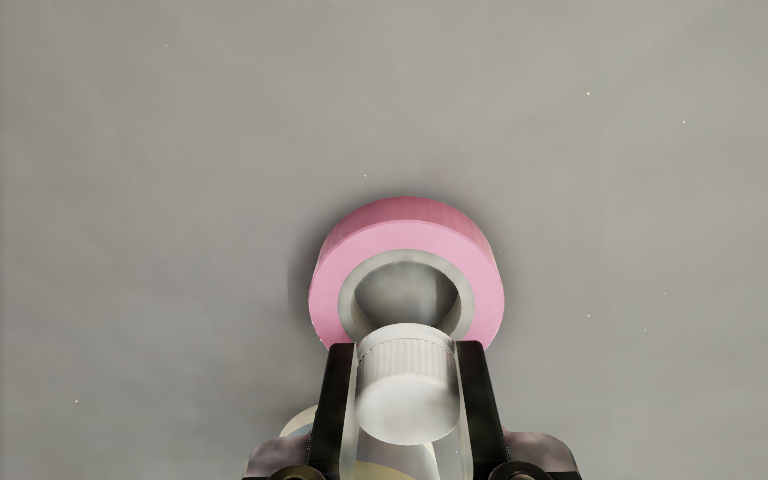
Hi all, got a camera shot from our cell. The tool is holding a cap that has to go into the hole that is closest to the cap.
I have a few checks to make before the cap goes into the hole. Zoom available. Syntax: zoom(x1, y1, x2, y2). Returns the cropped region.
zoom(250, 190, 540, 480)
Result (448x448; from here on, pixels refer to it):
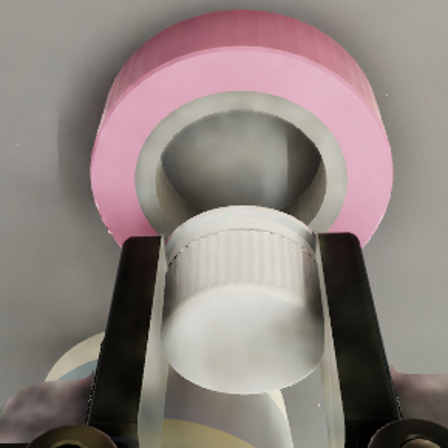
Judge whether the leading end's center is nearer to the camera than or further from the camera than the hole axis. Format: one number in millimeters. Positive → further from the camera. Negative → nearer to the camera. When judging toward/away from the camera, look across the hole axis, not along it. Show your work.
Leading end at (242, 263), hole at (240, 184)
Gap along the axis ≈ 9.8 mm
Pushed straight in, it lands at (242, 227)
Its miss has a component of 43.1 px further from the camera
Scale that way ≈ 4.7 px/mm
Offset = 43.1 / 4.7 = 9.2 mm
Answer: +9.2
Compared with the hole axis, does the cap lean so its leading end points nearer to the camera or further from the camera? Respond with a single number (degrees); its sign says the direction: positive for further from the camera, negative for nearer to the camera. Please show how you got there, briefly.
Leading end at (242, 263)
10 mm back along its center line: (243, 312)
If it were straight, that would be at (242, 306)
The difference has a component of 6.5 px further from the camera
At about 4.88 px/mm, that's 6.5 / 4.88 = 1.3 mm
Its back end leans asin(1.3 / 10) = 7° that way, so its leading end points nearer to the camera
Answer: -7
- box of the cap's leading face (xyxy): [160, 203, 325, 318]
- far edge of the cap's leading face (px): (242, 318)
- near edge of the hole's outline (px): (240, 109)
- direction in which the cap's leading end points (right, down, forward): [0.02, -0.57, 0.82]
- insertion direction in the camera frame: [0.03, -0.46, 0.89]
